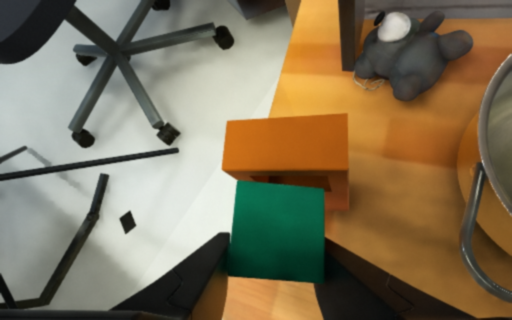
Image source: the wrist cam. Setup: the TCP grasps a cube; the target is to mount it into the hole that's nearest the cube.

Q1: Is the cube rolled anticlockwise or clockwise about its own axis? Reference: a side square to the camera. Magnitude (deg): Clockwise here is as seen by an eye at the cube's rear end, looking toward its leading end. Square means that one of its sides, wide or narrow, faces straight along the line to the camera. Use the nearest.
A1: Clockwise, 8°

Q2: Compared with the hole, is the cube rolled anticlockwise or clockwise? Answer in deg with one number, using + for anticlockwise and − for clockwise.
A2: -22

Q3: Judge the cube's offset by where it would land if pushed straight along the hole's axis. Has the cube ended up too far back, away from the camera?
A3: No

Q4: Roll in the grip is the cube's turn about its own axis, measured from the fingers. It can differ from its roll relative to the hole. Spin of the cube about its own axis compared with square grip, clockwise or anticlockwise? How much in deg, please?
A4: Clockwise, 2°

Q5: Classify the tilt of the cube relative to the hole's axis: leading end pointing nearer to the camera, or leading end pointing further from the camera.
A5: Further

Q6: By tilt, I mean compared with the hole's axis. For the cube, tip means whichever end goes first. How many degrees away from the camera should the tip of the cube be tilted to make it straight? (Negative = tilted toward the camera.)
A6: -3°
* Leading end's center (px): (274, 193)
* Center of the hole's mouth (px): (293, 184)
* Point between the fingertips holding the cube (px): (264, 247)
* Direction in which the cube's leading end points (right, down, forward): [0.08, -0.94, 0.33]
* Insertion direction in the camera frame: [0.07, -0.96, 0.29]
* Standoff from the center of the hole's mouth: 7 mm
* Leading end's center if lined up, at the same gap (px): (292, 201)
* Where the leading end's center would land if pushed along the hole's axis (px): (275, 174)
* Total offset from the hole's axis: 18 mm
